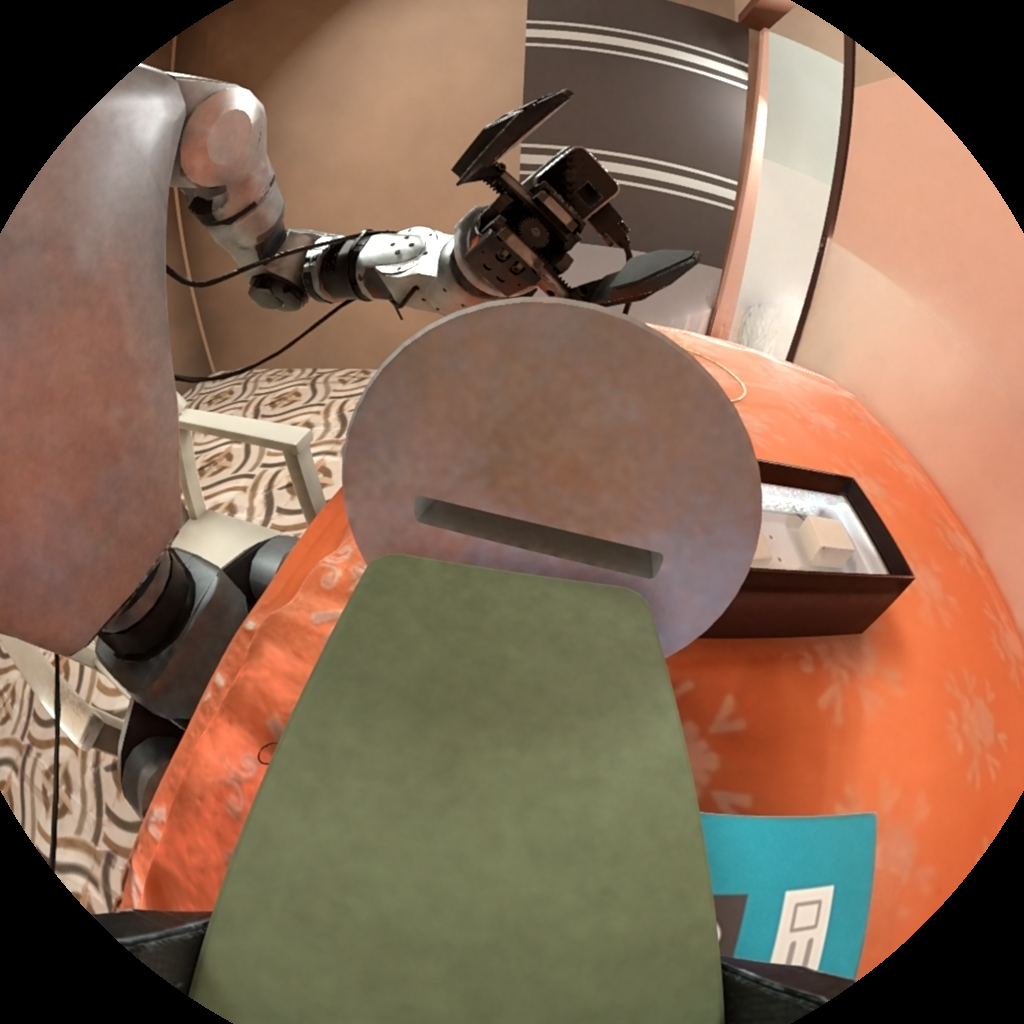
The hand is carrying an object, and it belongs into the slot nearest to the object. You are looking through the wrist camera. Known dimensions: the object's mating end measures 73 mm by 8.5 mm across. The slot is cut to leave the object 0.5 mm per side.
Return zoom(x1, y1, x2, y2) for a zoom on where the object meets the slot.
zoom(230, 414, 840, 1024)
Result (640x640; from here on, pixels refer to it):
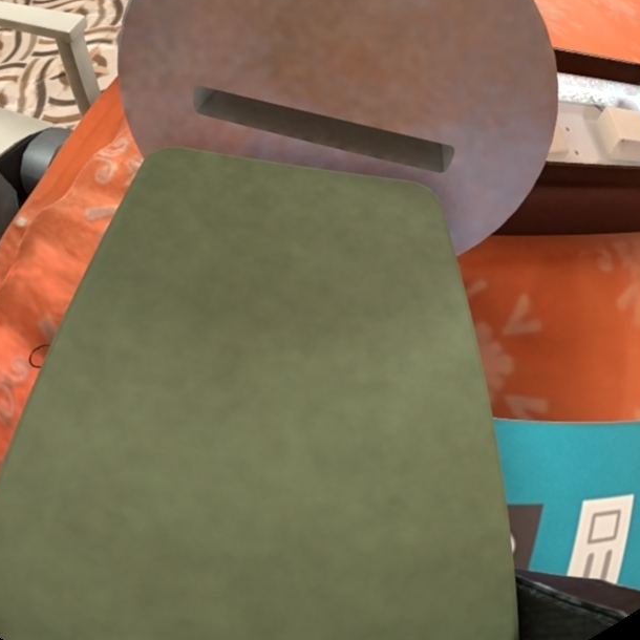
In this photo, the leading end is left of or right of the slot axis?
left
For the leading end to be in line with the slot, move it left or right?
right
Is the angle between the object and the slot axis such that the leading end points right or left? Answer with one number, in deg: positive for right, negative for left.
-10.1
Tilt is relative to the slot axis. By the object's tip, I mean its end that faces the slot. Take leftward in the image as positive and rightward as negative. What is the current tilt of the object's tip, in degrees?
10.1°
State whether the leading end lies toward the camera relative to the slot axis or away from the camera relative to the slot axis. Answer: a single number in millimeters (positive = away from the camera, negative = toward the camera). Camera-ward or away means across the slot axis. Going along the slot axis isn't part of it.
+5.7
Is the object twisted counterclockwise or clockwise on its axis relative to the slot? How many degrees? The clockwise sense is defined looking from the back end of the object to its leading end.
clockwise, 0.7°
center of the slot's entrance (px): (319, 129)
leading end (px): (294, 175)
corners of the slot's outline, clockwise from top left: (193, 84), (457, 146), (446, 174), (193, 112)
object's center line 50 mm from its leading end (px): (275, 362)
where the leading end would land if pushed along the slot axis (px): (306, 143)
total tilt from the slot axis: 10.3°
